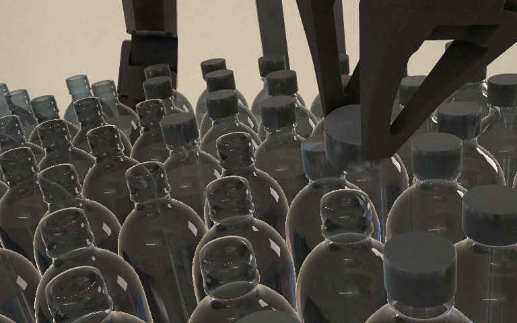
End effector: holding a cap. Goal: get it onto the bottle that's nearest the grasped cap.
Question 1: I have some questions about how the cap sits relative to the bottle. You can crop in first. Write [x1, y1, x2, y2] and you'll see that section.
[270, 60, 450, 240]
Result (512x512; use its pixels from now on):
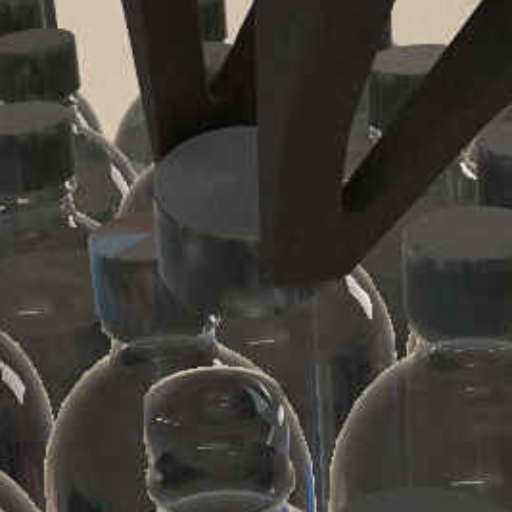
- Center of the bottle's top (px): [213, 398]
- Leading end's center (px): [243, 258]
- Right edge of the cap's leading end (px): [331, 253]
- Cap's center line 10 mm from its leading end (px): [242, 212]
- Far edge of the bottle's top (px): [211, 365]
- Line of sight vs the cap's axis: 48°
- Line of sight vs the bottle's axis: 61°
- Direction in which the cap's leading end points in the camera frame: [0.15, 0.73, 0.66]
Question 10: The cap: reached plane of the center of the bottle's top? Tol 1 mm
No
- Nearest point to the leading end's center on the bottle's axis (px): [200, 247]
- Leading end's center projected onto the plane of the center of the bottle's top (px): [255, 412]
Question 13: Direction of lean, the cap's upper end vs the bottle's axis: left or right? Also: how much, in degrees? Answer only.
Right, 2°
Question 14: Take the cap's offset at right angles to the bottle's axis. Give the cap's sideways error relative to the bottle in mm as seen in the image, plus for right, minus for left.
+7.0 mm
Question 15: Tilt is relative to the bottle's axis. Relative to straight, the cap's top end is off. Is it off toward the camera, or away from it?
toward
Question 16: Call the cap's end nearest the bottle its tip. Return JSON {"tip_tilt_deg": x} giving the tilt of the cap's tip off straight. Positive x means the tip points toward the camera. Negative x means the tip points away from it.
{"tip_tilt_deg": -18}
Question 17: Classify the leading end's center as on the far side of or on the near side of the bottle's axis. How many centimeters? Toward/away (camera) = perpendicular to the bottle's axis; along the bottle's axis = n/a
Near side, 0.61 cm
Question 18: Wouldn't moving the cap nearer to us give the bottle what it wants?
No
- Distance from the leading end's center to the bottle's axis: 0.92 cm
